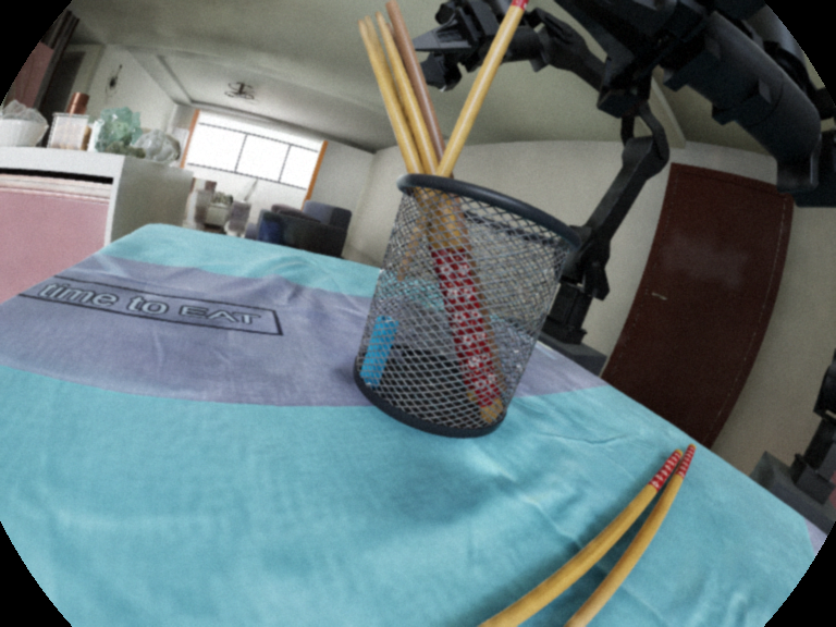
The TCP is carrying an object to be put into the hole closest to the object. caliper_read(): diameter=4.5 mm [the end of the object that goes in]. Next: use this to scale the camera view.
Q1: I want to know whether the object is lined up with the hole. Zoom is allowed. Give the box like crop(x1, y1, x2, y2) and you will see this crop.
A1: crop(330, 240, 440, 350)
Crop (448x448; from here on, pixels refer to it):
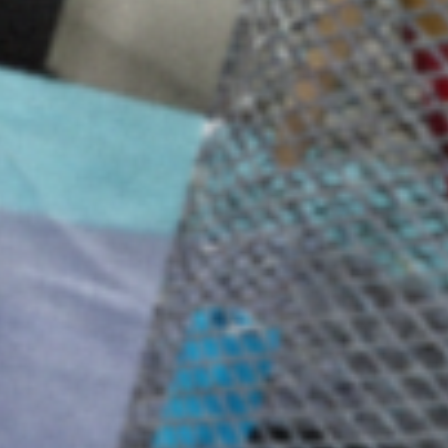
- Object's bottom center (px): (282,169)
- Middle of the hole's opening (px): (237,323)
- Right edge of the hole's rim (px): (263,331)
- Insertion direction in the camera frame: [-0.31, 0.92, 0.23]
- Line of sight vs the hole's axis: 74 deg
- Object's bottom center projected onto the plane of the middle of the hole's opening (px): (233,322)
